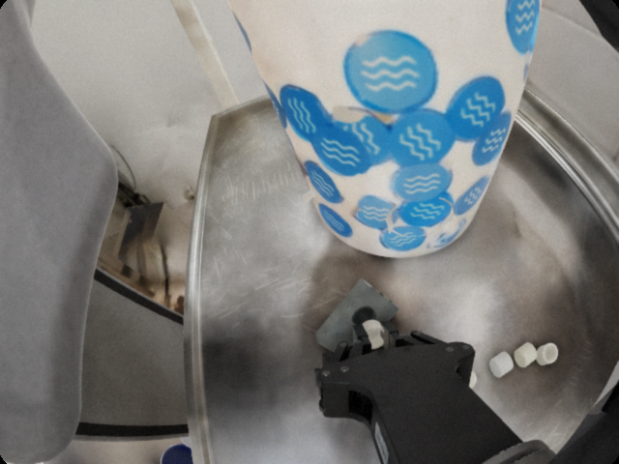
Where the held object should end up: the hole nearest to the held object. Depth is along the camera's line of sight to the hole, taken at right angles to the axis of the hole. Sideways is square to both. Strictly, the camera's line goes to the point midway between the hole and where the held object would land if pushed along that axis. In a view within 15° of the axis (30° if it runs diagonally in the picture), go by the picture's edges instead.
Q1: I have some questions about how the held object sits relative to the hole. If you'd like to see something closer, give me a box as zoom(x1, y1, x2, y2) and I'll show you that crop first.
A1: zoom(310, 280, 410, 380)
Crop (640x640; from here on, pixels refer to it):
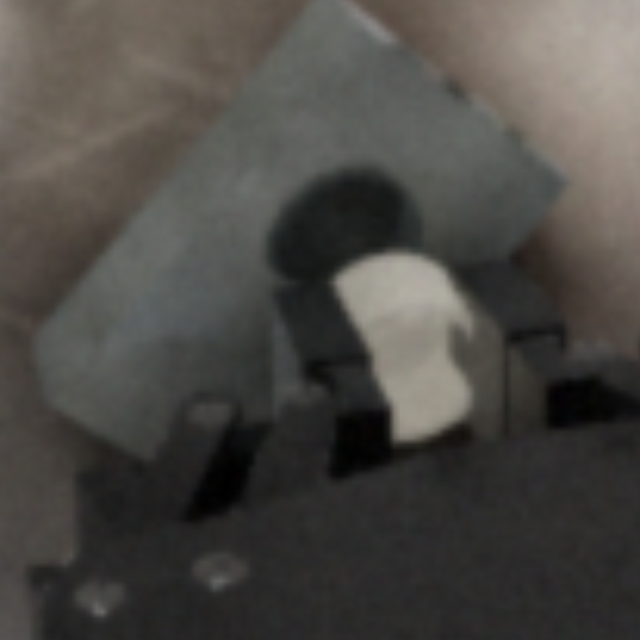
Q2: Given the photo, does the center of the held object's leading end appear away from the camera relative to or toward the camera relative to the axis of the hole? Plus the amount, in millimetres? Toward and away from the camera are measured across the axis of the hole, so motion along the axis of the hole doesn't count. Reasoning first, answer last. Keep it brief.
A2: Leading end at (383,317), hole at (345,242)
Gap along the axis ≈ 0.6 mm
Pushed straight in, it lands at (382,315)
Its miss has a component of 81.0 px away from the camera
Scale that way ≈ 7.02 px/mm
Offset = 81.0 / 7.02 = 11.5 mm
So: Away, 11.5 mm
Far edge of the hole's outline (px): (383,299)
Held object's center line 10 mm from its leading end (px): (403,357)
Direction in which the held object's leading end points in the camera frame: [-0.03, -0.13, 0.99]
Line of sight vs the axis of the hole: 29 deg
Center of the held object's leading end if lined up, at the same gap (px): (347,244)
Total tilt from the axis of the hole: 3 deg
